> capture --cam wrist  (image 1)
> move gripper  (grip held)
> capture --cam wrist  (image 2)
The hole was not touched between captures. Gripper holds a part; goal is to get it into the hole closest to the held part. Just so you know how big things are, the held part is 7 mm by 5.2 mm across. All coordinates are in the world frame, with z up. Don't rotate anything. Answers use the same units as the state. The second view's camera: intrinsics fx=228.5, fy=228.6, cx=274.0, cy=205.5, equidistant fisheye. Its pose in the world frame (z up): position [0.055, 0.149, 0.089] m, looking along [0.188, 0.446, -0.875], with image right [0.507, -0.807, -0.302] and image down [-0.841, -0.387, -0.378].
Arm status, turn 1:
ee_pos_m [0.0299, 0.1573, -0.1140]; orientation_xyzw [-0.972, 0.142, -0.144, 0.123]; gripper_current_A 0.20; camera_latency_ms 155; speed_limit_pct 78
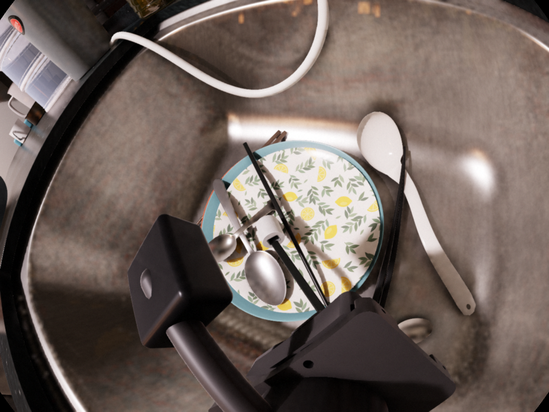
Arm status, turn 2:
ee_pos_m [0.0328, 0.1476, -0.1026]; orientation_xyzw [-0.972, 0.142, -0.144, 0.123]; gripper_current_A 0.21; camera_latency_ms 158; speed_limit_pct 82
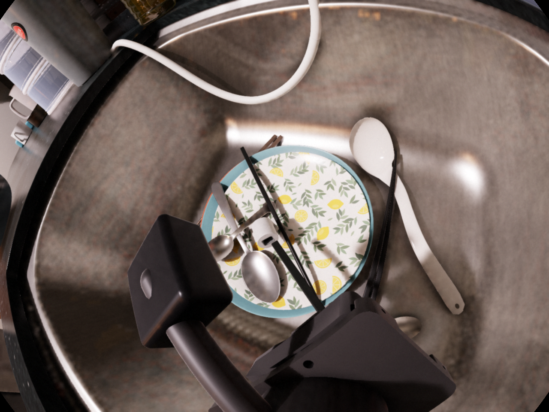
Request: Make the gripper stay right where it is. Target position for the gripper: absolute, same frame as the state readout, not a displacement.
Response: [0.0328, 0.1476, -0.1026]

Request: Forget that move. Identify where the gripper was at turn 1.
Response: [0.0299, 0.1573, -0.1140]
